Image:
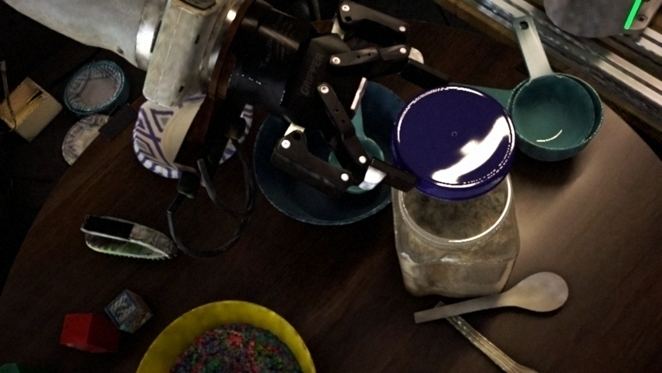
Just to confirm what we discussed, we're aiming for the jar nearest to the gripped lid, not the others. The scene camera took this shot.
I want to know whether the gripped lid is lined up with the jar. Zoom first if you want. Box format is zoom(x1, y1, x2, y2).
zoom(310, 40, 600, 330)
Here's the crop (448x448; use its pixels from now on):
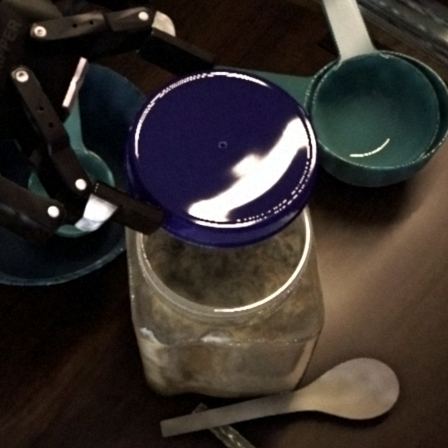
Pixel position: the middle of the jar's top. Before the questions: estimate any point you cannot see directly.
[222, 230]
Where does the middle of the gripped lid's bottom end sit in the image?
[218, 162]
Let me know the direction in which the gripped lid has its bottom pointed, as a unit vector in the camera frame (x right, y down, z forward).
[0.09, 0.42, 0.90]
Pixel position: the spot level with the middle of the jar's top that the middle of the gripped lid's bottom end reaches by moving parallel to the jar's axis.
[218, 181]
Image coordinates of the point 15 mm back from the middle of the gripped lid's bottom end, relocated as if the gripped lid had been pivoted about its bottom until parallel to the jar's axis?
[219, 147]
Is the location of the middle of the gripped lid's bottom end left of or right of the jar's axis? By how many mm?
Left, 3.1 mm
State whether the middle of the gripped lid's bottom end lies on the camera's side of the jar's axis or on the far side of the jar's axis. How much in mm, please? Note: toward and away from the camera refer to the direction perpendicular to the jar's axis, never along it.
Far side, 27.9 mm
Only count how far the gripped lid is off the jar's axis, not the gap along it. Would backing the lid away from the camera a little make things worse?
Yes
